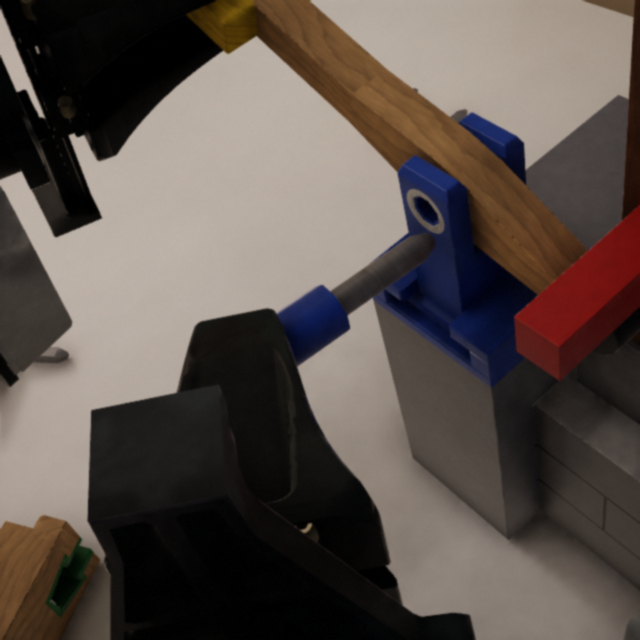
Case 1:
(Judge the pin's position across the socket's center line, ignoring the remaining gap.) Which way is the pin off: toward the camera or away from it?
Toward the camera, 2.7 mm.
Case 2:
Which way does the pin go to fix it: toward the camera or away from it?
Away from the camera, 2.7 mm.
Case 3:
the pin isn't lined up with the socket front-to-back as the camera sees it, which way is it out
forward, toward the camera
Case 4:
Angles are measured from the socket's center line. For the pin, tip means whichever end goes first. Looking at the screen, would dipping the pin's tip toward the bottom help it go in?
No
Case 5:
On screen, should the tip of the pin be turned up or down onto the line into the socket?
up
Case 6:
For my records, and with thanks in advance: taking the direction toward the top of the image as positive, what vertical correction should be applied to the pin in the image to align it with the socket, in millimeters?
+7.0 mm
